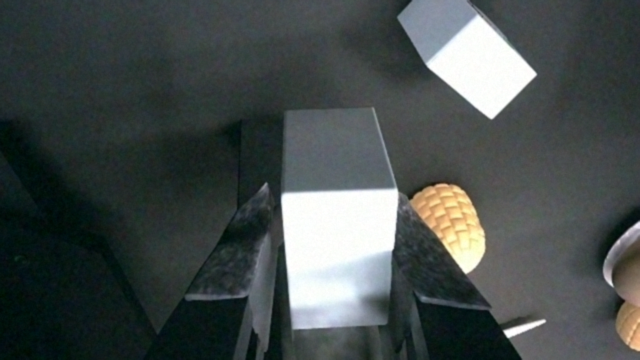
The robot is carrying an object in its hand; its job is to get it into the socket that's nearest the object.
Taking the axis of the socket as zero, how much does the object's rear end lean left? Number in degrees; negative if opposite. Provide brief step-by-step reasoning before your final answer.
Leading end at (334, 272)
30 mm back along its center line: (333, 169)
If it were straight, that would be at (344, 182)
The difference has a component of 12.4 px left
At about 4.83 px/mm, that's 12.4 / 4.83 = 2.6 mm
Its rear end leans asin(2.6 / 30) = 5° that way, so its leading end points right
Final answer: 5
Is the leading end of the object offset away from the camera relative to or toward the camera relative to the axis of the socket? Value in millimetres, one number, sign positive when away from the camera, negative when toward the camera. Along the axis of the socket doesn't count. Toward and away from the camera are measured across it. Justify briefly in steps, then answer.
Leading end at (334, 272), socket at (332, 312)
Gap along the axis ≈ 19.8 mm
Pushed straight in, it lands at (329, 317)
Its miss has a component of 5.5 px toward the camera
Scale that way ≈ 3.2 px/mm
Offset = 5.5 / 3.2 = 1.7 mm
Final answer: -1.7
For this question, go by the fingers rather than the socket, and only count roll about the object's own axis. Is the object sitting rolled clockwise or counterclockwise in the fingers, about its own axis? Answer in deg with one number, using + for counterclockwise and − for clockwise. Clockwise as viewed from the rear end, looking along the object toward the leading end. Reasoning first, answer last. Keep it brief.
Across its leading end, its midline runs from (292, 274) to (377, 270)
Square in the fingers, that would run from (292, 273) to (377, 272)
So it's rolled about 3° counterclockwise
Final answer: 3
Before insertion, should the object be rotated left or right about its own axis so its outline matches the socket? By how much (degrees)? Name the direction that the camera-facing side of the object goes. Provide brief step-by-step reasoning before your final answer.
Across its leading end, its midline runs from (292, 274) to (377, 270)
Matched to the socket, that would run from (292, 276) to (376, 269)
So it's rolled about 3° left
Final answer: Right, 3°
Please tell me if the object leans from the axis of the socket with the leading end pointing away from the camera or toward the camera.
Toward
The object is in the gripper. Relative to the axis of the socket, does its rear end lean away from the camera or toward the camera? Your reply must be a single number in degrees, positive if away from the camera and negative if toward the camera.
8
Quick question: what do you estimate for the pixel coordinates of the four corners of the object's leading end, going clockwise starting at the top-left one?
(292, 228), (368, 225), (387, 328), (291, 332)
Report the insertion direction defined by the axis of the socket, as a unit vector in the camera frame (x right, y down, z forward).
[-0.05, 0.74, 0.67]
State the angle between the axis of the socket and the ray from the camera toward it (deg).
33°
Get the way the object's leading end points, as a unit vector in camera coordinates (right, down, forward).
[0.02, 0.83, 0.56]
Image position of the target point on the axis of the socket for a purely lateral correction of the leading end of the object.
(338, 267)
